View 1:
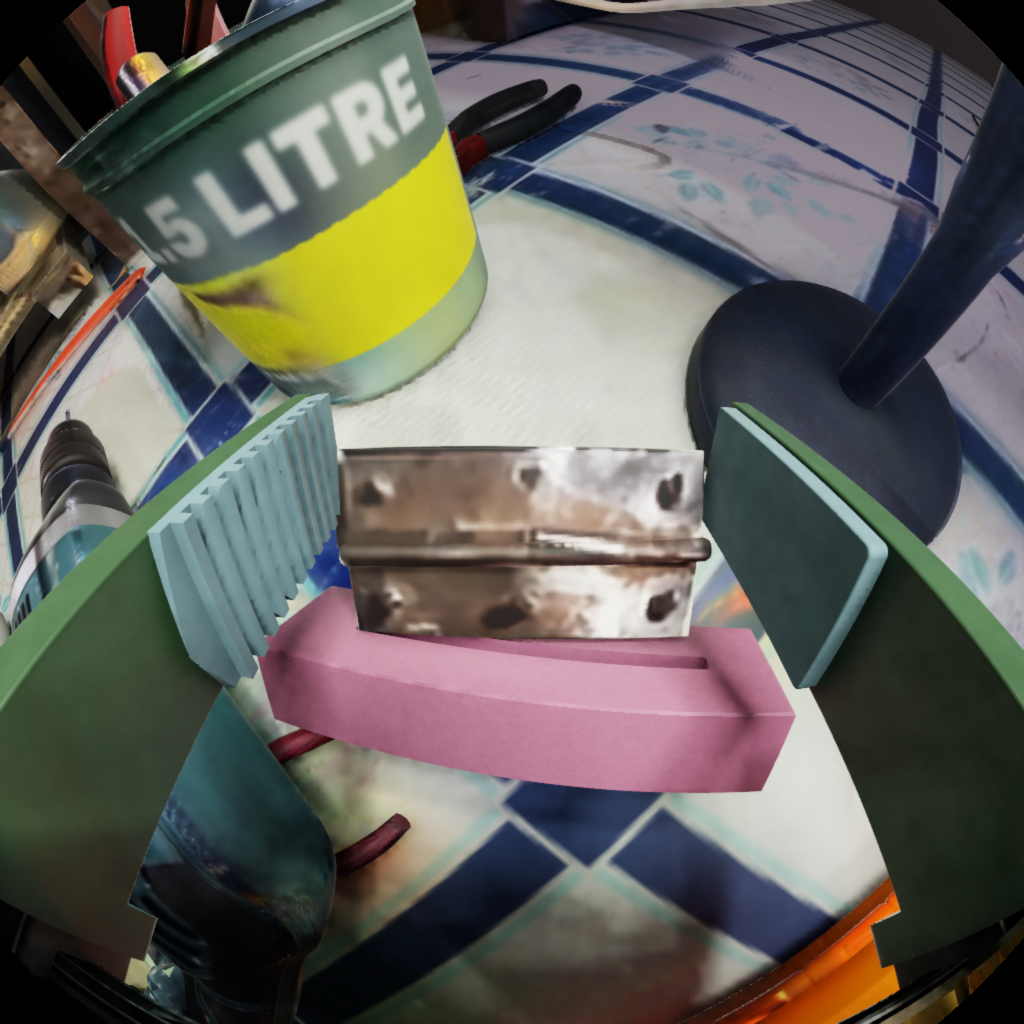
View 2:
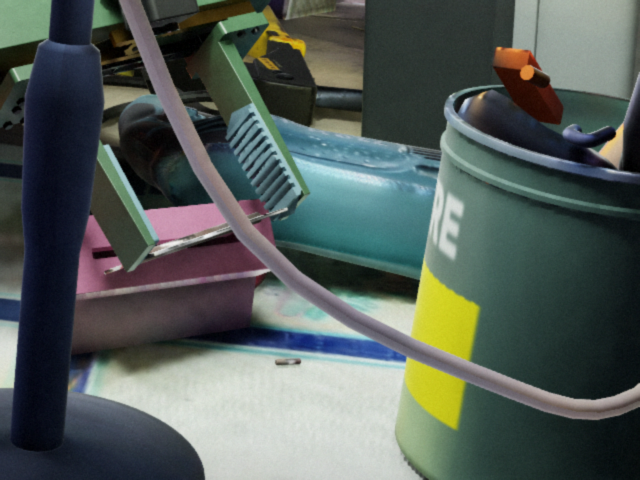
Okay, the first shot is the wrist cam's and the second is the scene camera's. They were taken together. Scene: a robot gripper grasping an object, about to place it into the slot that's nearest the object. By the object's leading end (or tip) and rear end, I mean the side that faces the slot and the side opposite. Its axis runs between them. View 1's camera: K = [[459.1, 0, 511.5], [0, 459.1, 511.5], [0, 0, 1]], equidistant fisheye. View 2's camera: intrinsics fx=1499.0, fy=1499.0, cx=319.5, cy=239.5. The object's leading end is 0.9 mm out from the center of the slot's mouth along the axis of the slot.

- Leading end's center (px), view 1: (525,638)
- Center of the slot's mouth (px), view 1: (526,649)
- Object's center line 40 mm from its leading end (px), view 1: (533,442)
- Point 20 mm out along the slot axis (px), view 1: (530,557)
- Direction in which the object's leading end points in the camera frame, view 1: [-0.03, 0.97, 0.25]
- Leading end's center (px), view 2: (172,250)
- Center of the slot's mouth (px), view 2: (169,245)
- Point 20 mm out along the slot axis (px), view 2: (191,235)
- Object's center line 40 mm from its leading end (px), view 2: (219,231)
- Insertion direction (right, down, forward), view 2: [-0.56, 0.21, 0.80]
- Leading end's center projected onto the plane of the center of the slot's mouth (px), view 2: (171,250)
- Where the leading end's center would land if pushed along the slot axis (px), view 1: (525,642)

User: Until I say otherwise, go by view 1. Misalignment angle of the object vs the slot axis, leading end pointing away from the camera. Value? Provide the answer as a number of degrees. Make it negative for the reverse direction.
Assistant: -0.7

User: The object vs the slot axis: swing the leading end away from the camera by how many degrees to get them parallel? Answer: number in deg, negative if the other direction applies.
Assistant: +0.7

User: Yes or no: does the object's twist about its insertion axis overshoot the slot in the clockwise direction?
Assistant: No

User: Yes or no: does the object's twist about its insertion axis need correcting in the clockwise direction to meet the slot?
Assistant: Yes

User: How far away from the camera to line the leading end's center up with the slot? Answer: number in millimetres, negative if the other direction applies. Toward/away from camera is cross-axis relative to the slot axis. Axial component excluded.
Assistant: -2.6

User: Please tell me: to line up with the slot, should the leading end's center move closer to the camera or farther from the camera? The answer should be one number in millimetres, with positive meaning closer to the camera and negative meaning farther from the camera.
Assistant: +2.6

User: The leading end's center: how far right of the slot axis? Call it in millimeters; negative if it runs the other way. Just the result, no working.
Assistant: -0.3
